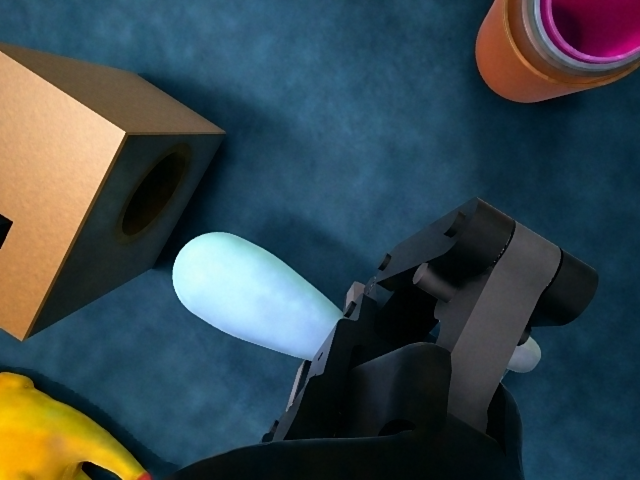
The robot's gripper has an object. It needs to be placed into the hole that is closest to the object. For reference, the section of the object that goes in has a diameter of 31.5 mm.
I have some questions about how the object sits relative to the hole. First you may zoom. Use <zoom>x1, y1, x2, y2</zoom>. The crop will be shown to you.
<zoom>0, 50, 350, 400</zoom>
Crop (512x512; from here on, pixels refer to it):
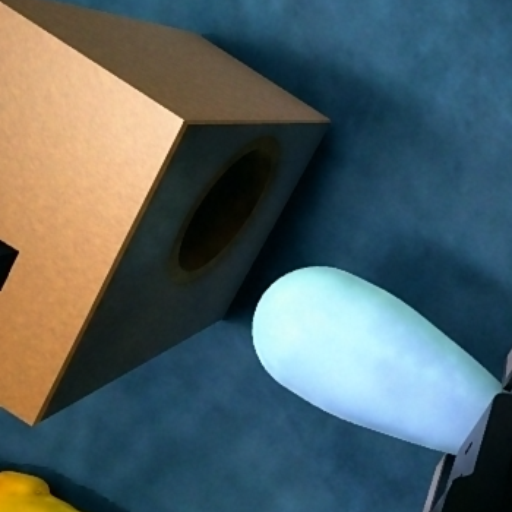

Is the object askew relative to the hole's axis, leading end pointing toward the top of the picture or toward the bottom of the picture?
down

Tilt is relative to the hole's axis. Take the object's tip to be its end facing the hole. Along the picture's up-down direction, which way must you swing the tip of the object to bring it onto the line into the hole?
Upward

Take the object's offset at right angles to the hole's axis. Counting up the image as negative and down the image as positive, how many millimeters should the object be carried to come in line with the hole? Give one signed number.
-12.8 mm

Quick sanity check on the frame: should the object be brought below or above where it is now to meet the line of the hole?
Above

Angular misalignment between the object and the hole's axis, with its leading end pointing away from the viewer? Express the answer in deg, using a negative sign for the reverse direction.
-7

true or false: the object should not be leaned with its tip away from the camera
false
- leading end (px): (261, 298)
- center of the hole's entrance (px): (227, 210)
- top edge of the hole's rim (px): (268, 151)
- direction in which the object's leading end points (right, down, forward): [-0.86, -0.49, -0.12]
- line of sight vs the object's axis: 84 degrees
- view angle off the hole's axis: 72 degrees
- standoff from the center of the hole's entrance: 0.0182 m
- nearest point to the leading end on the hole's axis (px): (292, 252)
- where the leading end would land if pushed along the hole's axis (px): (196, 256)
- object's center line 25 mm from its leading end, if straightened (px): (351, 356)
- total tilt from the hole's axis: 8 degrees
